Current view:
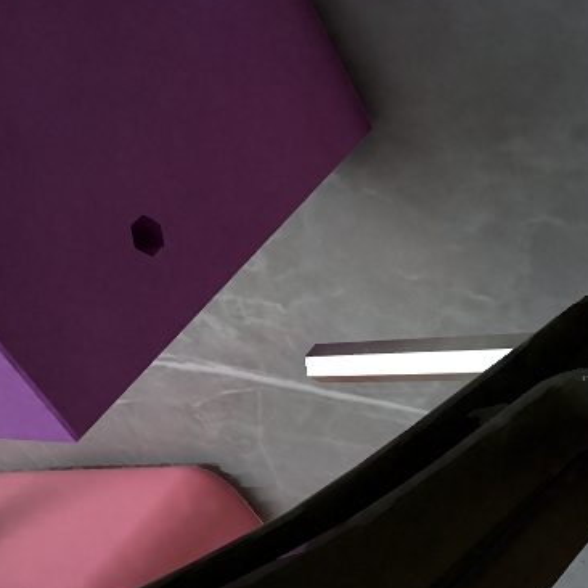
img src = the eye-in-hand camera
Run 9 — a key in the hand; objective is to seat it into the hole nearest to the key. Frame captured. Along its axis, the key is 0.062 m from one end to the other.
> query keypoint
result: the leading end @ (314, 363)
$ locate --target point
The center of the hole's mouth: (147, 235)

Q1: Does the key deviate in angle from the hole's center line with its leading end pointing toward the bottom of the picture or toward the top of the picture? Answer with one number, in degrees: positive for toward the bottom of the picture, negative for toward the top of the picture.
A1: -1
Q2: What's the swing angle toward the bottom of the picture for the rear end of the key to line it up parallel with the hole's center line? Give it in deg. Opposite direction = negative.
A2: -1
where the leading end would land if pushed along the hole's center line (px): (130, 370)
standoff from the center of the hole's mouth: 36 mm
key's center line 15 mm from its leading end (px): (419, 361)
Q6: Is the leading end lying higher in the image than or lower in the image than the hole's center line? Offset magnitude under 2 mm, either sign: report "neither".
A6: lower
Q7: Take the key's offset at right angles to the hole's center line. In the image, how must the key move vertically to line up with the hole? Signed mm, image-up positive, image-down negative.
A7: +19 mm
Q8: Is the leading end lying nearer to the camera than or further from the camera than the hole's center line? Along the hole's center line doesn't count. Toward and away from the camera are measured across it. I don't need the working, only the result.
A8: nearer
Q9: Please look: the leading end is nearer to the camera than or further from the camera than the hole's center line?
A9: nearer
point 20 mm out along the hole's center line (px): (239, 216)
